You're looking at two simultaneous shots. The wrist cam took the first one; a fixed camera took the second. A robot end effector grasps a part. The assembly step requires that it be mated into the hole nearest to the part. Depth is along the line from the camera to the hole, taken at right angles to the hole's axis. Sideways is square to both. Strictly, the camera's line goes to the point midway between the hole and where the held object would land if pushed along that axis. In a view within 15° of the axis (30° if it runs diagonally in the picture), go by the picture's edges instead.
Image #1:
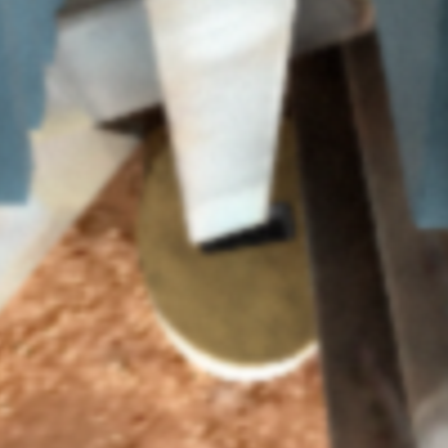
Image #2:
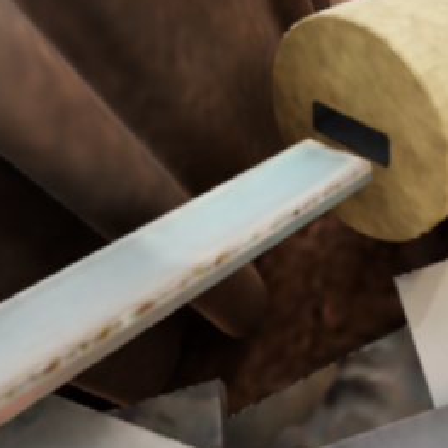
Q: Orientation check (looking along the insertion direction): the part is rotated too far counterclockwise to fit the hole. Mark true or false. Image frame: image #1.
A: True

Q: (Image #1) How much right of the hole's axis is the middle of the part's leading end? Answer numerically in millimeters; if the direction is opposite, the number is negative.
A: -5.3

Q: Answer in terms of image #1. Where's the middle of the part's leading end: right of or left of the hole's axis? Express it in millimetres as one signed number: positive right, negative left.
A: -5.3

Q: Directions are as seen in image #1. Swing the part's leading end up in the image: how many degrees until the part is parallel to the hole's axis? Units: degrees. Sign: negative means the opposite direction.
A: -1

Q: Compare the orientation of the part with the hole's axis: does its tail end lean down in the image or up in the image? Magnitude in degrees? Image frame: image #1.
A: Down, 1 deg

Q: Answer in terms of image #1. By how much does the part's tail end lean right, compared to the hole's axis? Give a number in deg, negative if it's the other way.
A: -1

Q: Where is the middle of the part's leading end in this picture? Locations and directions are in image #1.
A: x=226, y=221

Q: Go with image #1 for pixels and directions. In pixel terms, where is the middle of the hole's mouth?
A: x=246, y=227

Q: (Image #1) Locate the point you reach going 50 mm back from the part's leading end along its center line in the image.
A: x=225, y=176

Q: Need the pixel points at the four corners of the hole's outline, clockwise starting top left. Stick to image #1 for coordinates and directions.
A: x=200, y=216, x=286, y=202, x=293, y=238, x=205, y=252

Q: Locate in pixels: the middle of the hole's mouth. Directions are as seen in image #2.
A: x=349, y=132

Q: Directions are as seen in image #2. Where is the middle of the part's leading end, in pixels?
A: x=337, y=159

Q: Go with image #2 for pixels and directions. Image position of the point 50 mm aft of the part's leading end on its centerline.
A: x=133, y=280

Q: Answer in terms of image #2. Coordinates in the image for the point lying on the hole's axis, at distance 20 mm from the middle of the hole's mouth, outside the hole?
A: x=284, y=169

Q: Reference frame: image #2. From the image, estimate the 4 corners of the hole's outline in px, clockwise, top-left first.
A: x=315, y=101, x=387, y=136, x=386, y=166, x=316, y=130

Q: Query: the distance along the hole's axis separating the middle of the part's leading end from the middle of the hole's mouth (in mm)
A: 9.2 mm

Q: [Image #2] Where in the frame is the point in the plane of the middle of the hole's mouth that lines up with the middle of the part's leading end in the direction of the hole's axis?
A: x=366, y=142

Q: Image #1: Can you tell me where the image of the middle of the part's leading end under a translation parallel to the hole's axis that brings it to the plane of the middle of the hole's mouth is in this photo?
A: x=226, y=229
